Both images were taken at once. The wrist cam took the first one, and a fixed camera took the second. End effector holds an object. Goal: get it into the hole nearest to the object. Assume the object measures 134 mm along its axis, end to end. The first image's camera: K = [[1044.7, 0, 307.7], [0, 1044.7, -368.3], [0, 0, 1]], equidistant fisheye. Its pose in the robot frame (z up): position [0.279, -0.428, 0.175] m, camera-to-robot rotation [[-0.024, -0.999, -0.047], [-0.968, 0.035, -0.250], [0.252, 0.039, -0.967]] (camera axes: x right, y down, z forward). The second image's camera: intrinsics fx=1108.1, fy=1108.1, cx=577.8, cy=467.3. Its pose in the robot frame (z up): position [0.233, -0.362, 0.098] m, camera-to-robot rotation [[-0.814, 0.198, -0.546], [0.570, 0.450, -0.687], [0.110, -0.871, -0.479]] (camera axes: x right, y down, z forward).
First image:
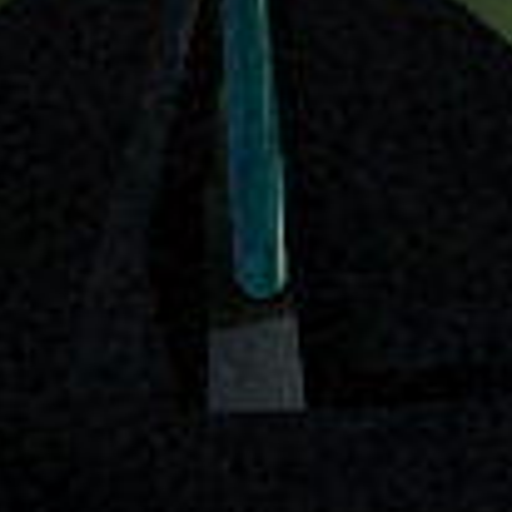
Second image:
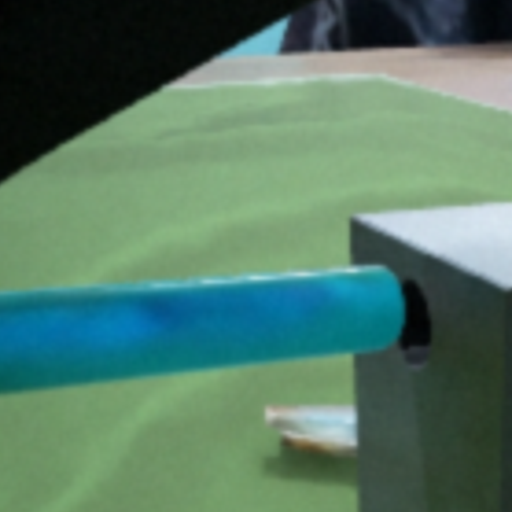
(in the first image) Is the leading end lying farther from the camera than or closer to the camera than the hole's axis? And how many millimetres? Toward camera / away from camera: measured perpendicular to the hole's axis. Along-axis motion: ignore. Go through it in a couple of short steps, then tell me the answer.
The first image: leading end at (260, 283), hole at (263, 286)
The second image: leading end at (390, 306), hole at (412, 324)
Let g be the gap along the axis, d the offset away from the first image's camera, and s the offset to the right in the first image
s ≈ -0.3 mm
In the first image it looks 0.5 mm out along the axis: 0.78 g + 0.62 d = 0.5
In the second image it looks -1.9 mm across the axis (down is positive): 0.82 d - 0.58 s = -1.9
Solving: g = 2.7 mm, d = -2.5 mm
Answer: Closer, 2.5 mm
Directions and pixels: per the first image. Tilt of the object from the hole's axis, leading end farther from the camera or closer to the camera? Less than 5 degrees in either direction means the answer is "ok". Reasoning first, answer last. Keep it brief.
Leading end at (260, 283)
30 mm back along its center line: (252, 98)
If it were straight, that would be at (250, 94)
The difference has a component of 3.6 px closer to the camera
At about 3.75 px/mm, that's 3.6 / 3.75 = 1.0 mm
Its tail end leans asin(1.0 / 30) = 2° that way, so its leading end points farther from the camera
Answer: ok
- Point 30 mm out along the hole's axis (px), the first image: (253, 104)
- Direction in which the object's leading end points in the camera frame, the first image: [0.02, 1.00, 0.08]
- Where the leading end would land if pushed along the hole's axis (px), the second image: (417, 303)
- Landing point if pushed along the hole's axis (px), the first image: (261, 298)
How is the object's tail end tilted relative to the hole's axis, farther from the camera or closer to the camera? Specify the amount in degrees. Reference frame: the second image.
Closer, 1 degree
